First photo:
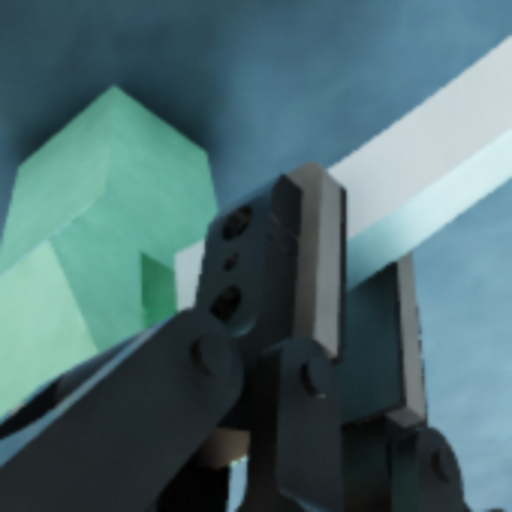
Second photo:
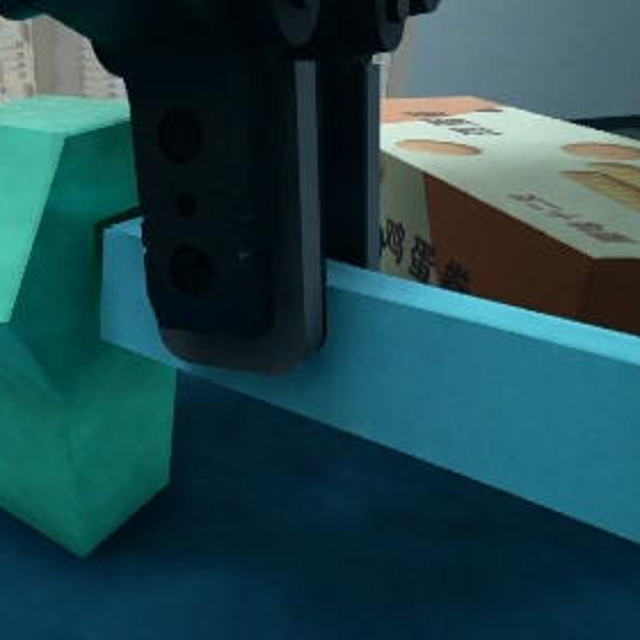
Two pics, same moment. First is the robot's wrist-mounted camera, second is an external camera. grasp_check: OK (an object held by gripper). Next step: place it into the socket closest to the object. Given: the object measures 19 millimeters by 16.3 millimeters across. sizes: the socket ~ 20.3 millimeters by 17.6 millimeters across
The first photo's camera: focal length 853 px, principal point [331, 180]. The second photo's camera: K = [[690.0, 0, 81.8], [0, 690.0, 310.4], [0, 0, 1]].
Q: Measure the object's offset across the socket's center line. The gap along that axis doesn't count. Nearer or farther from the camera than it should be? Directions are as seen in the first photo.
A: farther
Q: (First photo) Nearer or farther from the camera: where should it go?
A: nearer
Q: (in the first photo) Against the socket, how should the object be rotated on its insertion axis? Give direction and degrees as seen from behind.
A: Anticlockwise 4°
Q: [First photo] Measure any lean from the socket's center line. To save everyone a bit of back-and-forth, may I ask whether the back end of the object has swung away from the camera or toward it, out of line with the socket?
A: Away
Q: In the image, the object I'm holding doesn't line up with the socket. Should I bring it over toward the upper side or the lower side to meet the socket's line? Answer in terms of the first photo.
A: upper
